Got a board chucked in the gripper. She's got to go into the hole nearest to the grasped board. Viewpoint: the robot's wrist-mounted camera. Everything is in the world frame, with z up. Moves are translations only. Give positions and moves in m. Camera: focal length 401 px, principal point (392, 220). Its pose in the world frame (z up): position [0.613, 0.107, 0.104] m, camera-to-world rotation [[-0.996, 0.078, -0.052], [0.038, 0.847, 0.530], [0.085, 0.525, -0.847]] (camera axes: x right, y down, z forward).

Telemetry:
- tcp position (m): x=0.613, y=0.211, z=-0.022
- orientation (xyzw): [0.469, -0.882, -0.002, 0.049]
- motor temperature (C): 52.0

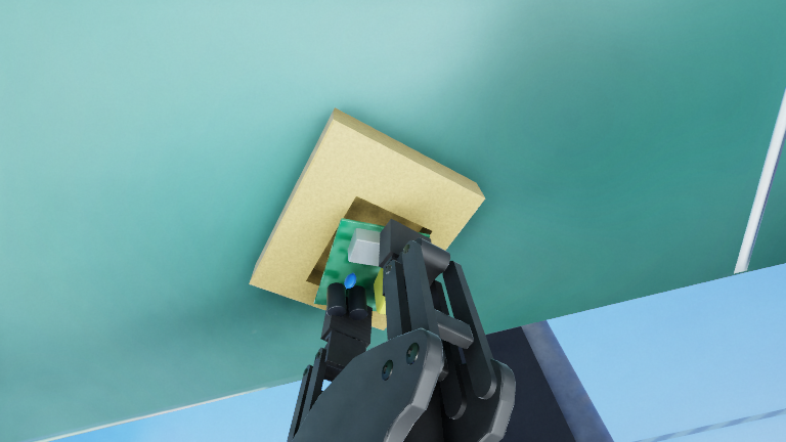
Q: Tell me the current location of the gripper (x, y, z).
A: x=0.613, y=0.211, z=-0.022
